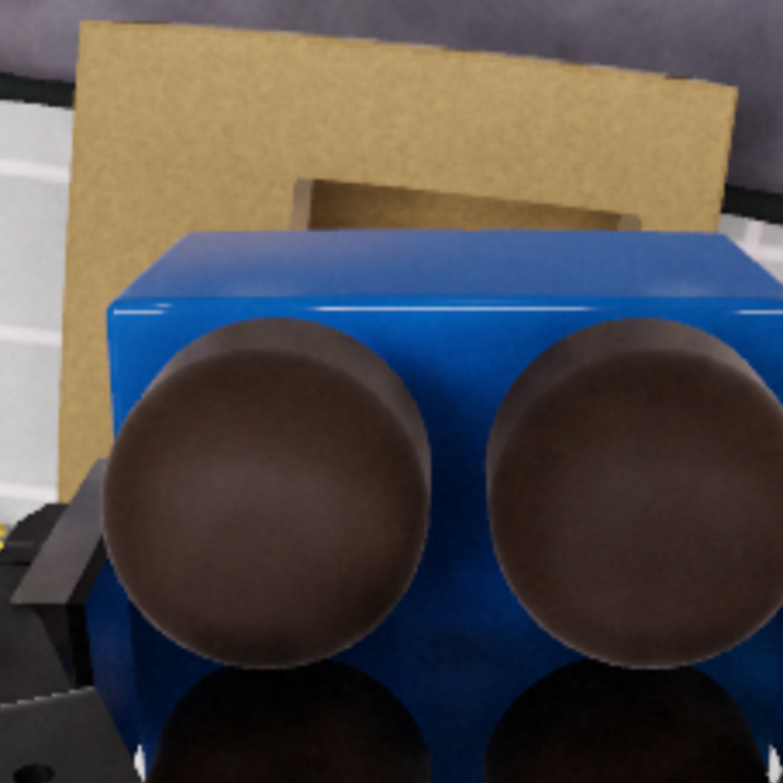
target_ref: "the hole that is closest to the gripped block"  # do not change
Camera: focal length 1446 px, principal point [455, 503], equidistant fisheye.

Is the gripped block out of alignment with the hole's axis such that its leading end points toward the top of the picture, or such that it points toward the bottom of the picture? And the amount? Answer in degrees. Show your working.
Leading end at [455, 492]
50 mm back along its center line: [458, 686]
If it were straight, that would be at [451, 679]
The difference has a component of 7.4 px toward the bottom of the picture
At about 10.68 px/mm, that's 7.4 / 10.68 = 0.7 mm
Its back end leans asin(0.7 / 50) = 1° that way, so its leading end points toward the top of the picture
=> 1° up
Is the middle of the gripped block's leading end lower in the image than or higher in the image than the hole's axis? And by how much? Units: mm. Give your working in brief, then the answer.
Leading end at [455, 492], hole at [450, 364]
Gap along the axis ≈ 102.3 mm
Pushed straight in, it lands at [458, 317]
Its miss has a component of 47.3 px toward the top of the picture
Scale that way ≈ 5.27 px/mm
Offset = 47.3 / 5.27 = 9.0 mm
=> 9.0 mm higher
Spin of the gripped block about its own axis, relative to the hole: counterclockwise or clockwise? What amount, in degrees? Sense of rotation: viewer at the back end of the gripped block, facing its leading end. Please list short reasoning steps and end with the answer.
Across its leading end, its midline runs from [192, 492] to [717, 492]
Matched to the hole, that would run from [192, 465] to [713, 518]
So it's rolled about 6° counterclockwise
=> 6° counterclockwise
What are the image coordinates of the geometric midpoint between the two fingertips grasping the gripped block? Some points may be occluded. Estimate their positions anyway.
[456, 549]
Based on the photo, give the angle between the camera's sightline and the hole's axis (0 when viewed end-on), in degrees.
13
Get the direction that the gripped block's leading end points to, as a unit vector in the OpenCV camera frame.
[-0.01, -0.34, 0.94]
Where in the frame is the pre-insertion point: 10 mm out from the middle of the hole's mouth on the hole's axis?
[449, 377]
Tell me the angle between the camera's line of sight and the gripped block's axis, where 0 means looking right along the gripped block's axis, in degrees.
19
